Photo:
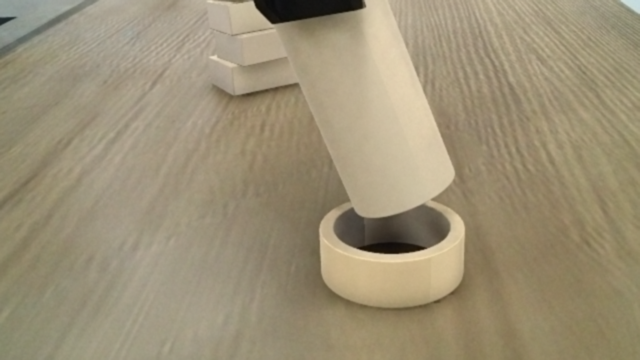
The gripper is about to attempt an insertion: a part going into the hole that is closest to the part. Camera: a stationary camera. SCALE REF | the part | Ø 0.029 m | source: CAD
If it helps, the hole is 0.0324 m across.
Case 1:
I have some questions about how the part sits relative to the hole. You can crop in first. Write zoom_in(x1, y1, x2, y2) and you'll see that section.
zoom_in(290, 0, 610, 320)
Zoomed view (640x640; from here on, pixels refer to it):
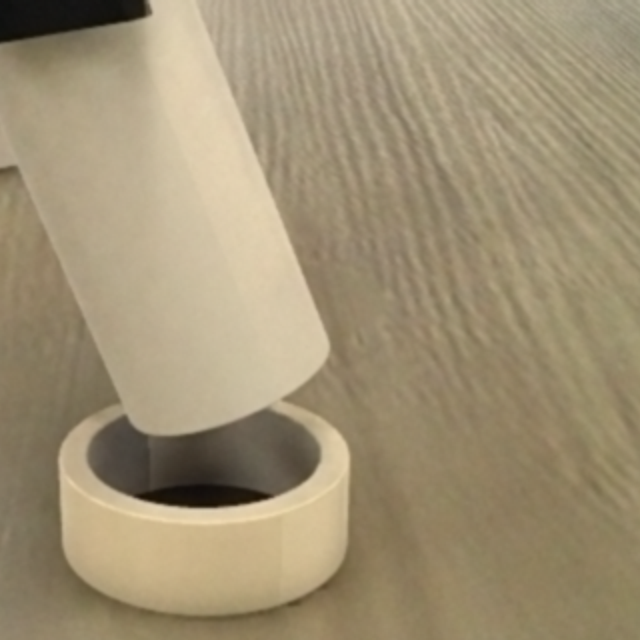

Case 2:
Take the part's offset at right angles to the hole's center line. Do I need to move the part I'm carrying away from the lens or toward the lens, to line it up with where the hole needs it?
I need to move it away from the lens.

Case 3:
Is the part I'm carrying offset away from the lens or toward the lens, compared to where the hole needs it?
It's offset toward the lens.

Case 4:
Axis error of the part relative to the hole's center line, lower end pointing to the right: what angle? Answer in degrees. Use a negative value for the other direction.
+21

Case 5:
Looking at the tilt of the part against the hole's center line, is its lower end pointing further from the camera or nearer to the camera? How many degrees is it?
Nearer, 3 degrees

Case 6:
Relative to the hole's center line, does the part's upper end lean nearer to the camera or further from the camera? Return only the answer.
Further

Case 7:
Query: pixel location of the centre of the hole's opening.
(203, 449)

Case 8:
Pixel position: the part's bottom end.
(229, 382)

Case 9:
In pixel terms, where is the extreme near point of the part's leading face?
(228, 424)

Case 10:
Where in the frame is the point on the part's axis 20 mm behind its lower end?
(174, 251)

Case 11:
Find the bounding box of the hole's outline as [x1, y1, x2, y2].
[86, 400, 320, 506]

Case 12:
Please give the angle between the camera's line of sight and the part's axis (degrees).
70 degrees

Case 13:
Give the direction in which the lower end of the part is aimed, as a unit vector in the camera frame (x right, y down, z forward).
[0.39, 0.87, 0.29]

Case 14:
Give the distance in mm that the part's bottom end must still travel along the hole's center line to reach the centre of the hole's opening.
11.6 mm

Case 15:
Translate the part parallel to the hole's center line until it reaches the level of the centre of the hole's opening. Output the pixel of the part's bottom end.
(229, 457)
